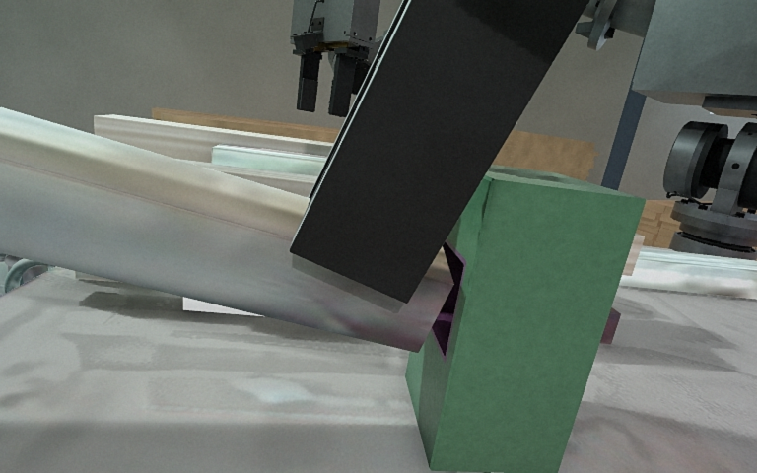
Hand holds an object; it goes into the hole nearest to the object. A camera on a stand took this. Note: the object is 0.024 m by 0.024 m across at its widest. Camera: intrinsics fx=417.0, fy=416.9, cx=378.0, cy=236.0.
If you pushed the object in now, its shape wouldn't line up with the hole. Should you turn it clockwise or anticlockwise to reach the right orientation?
Turn it anticlockwise.
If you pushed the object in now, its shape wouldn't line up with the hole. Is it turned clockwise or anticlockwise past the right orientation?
It's turned clockwise past it.
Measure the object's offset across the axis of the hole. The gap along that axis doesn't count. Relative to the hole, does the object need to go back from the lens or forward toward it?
Back from the lens, 3 mm.
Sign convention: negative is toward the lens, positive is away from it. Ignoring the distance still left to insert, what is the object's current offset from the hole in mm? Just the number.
-3
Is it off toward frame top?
No
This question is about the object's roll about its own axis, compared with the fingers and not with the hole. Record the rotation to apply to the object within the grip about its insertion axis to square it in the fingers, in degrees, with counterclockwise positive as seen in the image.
+11.3°
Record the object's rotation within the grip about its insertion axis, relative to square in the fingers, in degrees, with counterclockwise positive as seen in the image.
-11.3°
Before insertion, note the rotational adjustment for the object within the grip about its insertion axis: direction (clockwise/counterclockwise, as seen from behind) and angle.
Counterclockwise, 11.3°
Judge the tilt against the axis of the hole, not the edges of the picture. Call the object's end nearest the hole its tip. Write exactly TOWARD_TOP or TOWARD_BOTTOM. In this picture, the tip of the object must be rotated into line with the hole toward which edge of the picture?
TOWARD_TOP
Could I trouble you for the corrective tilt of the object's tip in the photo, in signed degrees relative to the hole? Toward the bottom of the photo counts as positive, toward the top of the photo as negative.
-9.5°
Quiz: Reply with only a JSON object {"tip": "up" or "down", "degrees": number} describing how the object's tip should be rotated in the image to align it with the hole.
{"tip": "up", "degrees": 9.5}
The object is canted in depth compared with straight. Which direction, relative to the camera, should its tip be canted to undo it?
Toward the camera
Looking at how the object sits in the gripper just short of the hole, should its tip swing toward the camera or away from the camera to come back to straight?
Its tip should swing 3.6° toward the camera.
